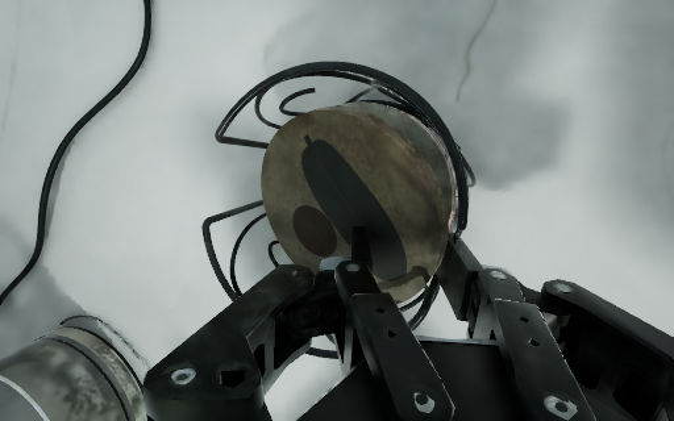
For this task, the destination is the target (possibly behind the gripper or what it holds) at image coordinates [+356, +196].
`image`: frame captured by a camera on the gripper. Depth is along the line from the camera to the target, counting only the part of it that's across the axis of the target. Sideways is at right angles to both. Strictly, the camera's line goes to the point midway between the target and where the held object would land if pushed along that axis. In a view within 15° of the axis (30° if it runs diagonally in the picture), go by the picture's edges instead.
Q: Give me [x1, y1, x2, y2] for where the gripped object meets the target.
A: [130, 41, 510, 421]
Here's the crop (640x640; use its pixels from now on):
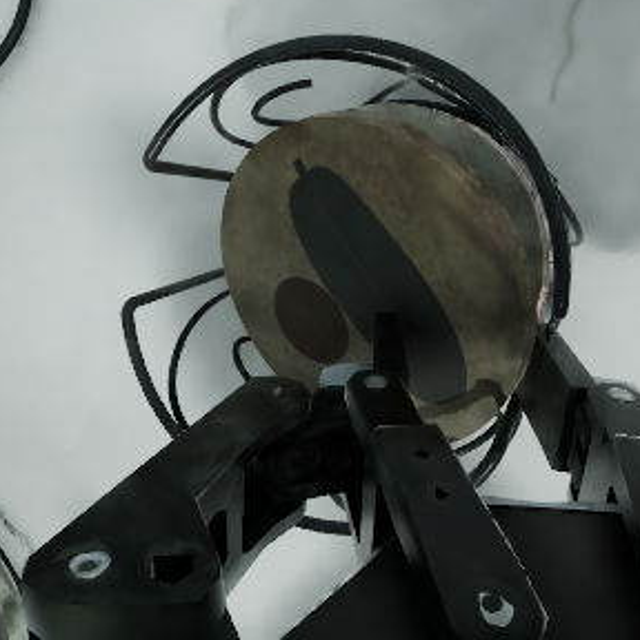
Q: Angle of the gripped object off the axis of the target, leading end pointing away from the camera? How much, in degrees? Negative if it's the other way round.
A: -21
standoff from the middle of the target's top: 20.7 mm
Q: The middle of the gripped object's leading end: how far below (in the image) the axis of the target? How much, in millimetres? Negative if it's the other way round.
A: 4.2
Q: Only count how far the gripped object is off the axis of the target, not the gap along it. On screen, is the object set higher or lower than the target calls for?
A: lower
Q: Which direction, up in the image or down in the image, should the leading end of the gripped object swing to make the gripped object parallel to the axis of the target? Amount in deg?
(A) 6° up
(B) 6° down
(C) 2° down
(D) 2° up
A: B
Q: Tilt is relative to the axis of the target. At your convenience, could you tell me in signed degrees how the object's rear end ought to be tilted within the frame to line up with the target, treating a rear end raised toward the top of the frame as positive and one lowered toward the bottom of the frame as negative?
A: +6°
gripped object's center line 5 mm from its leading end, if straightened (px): (362, 287)
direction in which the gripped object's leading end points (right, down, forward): [0.56, -0.40, 0.72]
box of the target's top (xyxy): [244, 104, 543, 411]
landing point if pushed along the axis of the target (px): (388, 273)
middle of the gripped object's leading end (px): (368, 284)
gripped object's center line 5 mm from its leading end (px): (358, 291)
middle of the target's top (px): (381, 262)
